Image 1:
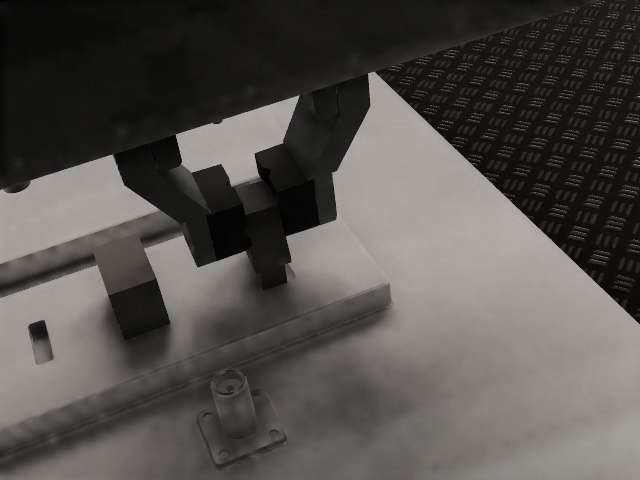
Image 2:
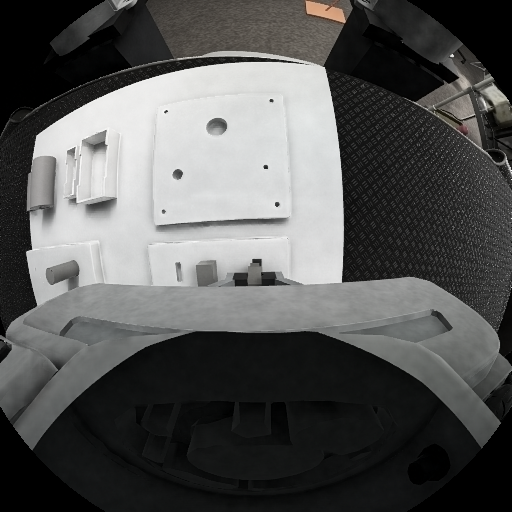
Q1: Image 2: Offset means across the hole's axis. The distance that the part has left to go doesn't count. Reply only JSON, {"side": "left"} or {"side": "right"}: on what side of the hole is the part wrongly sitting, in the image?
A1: {"side": "left"}

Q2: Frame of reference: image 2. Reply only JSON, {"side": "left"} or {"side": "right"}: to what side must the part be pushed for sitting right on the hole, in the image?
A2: {"side": "right"}

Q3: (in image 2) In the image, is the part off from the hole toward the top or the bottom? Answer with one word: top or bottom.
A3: bottom

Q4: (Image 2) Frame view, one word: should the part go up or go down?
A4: up

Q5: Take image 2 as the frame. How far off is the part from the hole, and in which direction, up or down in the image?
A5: 1.8 mm down

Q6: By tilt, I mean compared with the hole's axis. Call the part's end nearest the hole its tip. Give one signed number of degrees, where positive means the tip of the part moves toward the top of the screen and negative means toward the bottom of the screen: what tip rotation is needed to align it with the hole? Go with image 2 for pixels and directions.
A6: -10

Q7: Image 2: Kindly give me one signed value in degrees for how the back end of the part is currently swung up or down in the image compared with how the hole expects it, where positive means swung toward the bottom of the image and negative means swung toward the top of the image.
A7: +10°

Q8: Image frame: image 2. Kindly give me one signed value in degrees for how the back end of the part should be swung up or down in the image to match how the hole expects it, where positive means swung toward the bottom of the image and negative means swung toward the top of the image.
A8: -10°

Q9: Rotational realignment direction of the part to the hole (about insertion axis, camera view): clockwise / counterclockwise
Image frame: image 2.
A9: counterclockwise
